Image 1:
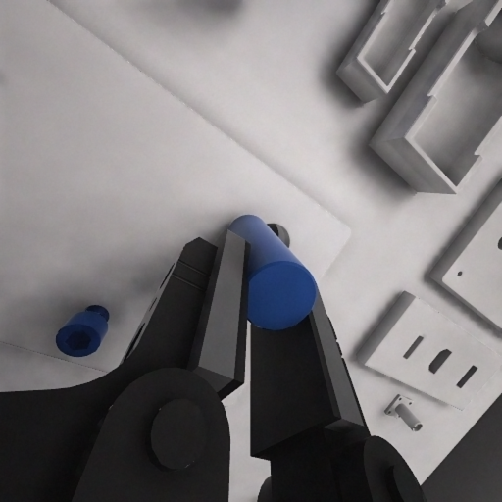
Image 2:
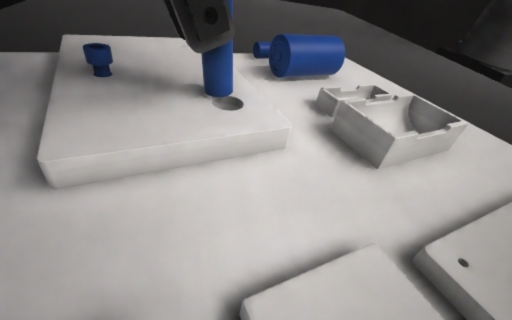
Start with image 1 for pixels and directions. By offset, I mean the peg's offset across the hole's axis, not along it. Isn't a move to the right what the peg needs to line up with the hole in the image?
Yes
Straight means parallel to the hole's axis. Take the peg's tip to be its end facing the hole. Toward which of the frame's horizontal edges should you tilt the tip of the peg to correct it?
Toward the bottom edge
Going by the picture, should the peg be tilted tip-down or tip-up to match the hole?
tip-down
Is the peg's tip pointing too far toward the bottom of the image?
No
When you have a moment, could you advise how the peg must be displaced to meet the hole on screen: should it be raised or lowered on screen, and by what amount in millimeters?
Lowered, 5 mm
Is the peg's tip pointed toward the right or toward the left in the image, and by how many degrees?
Toward the right, 5°
